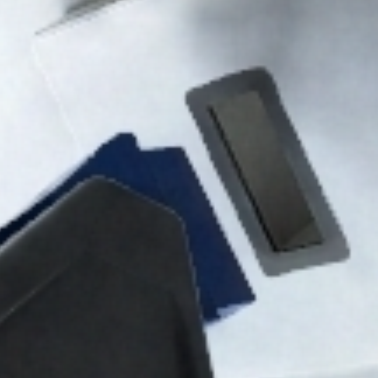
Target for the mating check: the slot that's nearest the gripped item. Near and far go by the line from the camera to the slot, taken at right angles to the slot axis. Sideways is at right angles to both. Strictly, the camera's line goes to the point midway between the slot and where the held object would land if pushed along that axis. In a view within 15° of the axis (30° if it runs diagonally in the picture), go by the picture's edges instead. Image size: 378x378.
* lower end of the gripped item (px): [197, 235]
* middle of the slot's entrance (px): [265, 173]
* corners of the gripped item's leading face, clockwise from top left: [140, 174], [182, 145], [257, 300], [212, 326]
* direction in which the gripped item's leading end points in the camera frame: [0.68, -0.08, 0.73]
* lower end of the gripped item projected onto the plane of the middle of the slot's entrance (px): [264, 179]
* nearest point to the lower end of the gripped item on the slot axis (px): [197, 229]
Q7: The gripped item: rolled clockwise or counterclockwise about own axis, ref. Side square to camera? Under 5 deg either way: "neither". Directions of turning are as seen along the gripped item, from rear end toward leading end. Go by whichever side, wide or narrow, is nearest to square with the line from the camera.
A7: counterclockwise
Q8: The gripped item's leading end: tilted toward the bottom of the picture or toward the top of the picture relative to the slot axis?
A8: down
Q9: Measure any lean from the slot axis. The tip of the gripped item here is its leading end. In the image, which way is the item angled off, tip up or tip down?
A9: Tip down
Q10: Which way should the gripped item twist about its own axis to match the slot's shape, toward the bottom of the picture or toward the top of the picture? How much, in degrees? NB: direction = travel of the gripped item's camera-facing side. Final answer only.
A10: down, 16 deg
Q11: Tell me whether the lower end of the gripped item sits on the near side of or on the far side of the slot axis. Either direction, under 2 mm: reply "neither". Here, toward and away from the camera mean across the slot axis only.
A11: neither
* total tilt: 20 deg
